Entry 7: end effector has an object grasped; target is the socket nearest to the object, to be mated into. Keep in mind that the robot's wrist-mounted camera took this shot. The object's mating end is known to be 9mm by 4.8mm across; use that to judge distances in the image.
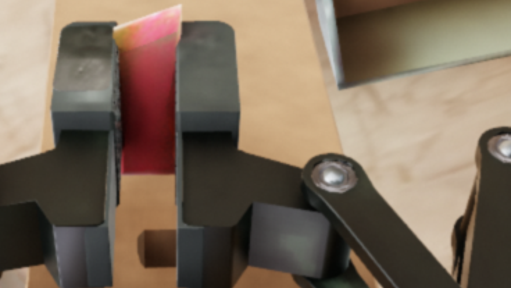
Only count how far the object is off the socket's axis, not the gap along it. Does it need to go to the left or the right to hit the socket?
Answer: right

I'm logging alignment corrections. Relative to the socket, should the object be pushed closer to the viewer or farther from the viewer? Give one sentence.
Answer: It should be pushed closer to the viewer.

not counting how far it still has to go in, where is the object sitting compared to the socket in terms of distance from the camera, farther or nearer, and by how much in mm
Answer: farther, 4.4 mm

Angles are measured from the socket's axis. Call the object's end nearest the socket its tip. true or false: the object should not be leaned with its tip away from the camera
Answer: false
